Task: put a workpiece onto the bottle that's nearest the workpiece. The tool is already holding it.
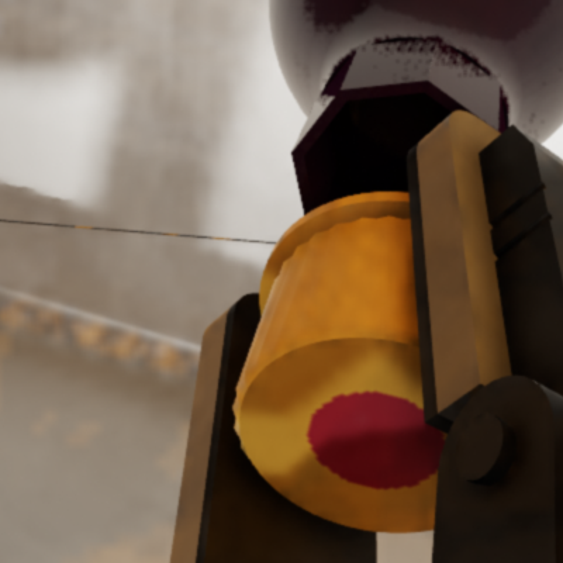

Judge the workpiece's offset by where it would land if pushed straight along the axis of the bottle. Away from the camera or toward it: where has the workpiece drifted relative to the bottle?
Away from it
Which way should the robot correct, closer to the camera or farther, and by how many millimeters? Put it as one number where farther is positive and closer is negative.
-12.2 mm
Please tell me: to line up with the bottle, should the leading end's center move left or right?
Left
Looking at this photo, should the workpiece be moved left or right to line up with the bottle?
It should be moved left.
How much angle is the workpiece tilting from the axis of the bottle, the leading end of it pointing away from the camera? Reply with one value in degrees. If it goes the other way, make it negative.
-9
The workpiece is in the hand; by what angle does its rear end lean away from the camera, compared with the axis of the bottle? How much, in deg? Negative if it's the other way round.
9
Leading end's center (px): (402, 308)
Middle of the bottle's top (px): (400, 182)
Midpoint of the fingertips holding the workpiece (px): (389, 296)
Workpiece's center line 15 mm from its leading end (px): (383, 404)
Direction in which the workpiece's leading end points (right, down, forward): [0.11, -0.53, 0.84]
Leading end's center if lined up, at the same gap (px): (393, 211)
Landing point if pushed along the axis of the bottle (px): (408, 275)
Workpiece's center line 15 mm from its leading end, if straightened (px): (388, 387)
